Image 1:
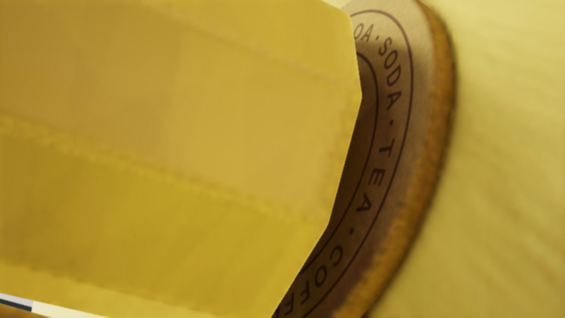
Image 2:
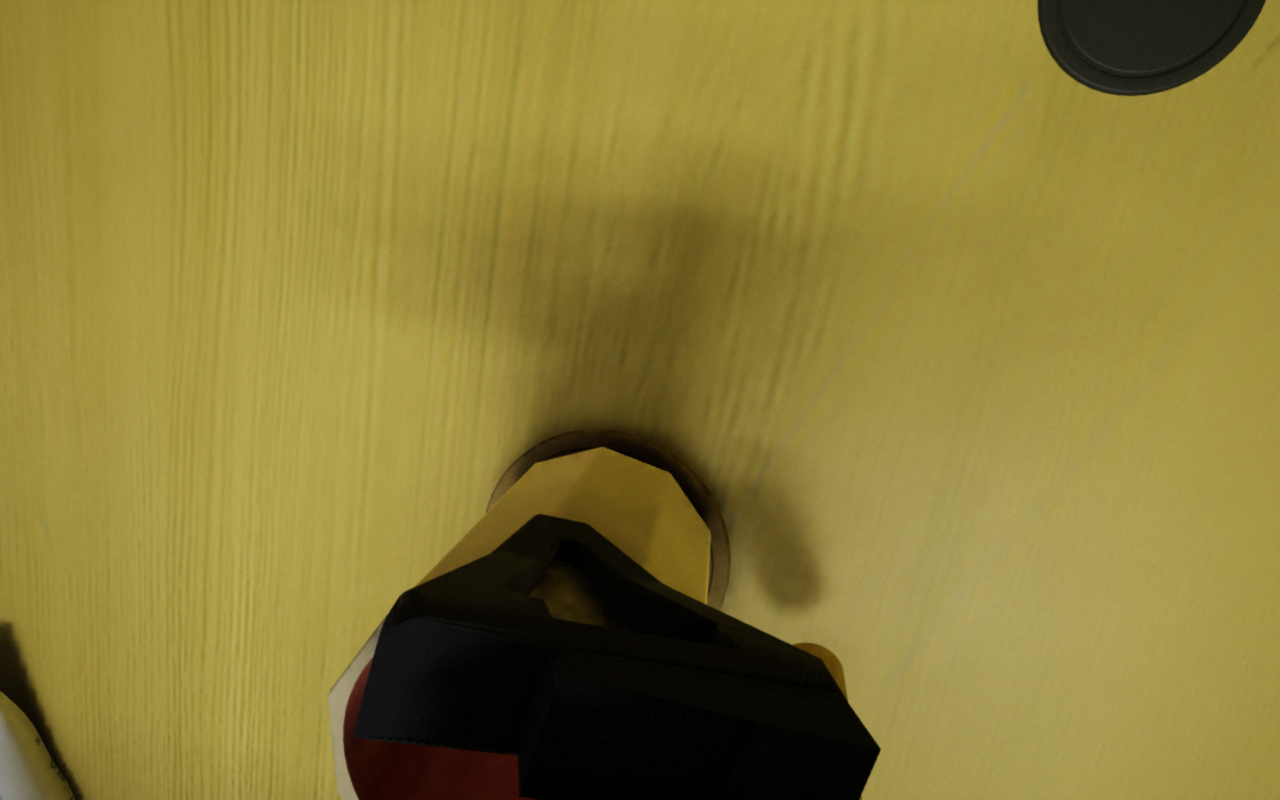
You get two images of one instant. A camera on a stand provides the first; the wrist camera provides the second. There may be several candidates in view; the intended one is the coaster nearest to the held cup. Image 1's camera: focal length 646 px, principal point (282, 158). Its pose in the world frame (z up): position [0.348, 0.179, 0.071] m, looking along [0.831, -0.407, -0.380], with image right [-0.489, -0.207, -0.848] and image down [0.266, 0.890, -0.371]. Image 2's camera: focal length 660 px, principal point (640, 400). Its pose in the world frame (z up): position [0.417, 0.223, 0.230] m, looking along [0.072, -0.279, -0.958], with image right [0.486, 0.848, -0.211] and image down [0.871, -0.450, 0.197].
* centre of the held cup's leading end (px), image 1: (271, 170)
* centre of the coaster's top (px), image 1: (298, 167)
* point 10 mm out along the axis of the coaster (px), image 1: (264, 152)
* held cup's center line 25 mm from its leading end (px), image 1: (171, 135)
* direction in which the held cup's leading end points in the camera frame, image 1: [0.88, 0.32, 0.35]
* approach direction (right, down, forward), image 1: [0.85, 0.37, 0.38]
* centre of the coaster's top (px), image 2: (600, 556)
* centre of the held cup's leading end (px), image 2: (602, 552)
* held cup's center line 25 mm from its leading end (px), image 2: (586, 586)
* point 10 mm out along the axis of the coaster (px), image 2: (593, 567)
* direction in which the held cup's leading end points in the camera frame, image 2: [0.15, -0.23, 0.96]
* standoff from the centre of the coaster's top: 8.7 mm
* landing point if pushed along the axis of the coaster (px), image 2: (608, 542)
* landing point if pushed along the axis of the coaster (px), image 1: (301, 183)

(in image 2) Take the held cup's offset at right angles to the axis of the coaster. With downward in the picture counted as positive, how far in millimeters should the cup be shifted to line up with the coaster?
+5.8 mm

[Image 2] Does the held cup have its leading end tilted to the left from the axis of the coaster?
yes

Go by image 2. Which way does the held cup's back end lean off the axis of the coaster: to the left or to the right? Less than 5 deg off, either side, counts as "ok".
ok

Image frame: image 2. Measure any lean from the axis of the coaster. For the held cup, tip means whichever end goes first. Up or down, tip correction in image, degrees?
Down 2°

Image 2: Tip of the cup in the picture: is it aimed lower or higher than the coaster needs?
higher

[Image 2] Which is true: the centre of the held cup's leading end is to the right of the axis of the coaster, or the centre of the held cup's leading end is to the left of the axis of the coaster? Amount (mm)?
2.9 mm right

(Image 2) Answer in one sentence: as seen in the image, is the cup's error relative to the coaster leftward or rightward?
Its error is rightward.
